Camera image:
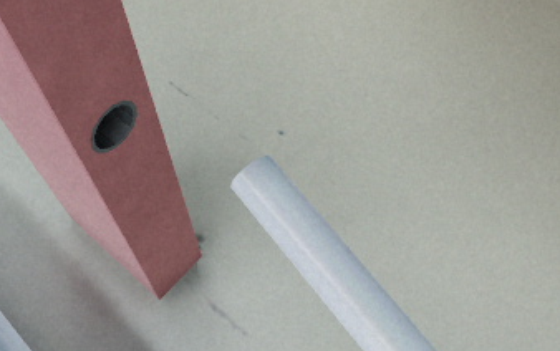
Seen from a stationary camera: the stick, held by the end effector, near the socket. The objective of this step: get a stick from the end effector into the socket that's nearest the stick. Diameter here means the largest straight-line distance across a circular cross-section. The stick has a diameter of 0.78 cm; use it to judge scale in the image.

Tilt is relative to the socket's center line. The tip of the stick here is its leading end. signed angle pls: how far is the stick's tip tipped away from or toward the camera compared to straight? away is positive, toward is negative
-6°

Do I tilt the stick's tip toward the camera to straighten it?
No.

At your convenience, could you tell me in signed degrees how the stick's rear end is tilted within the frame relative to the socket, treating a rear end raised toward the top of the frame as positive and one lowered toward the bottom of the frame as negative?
-13°

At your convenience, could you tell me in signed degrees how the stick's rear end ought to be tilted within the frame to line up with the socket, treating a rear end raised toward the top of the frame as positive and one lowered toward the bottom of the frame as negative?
+13°

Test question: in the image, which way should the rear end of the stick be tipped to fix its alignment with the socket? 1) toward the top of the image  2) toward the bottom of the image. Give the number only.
1

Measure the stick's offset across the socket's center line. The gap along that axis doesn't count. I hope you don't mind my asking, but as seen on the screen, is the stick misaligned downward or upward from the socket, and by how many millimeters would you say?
Upward, 7.7 mm

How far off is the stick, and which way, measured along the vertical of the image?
7.7 mm toward the top

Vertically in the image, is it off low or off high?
High
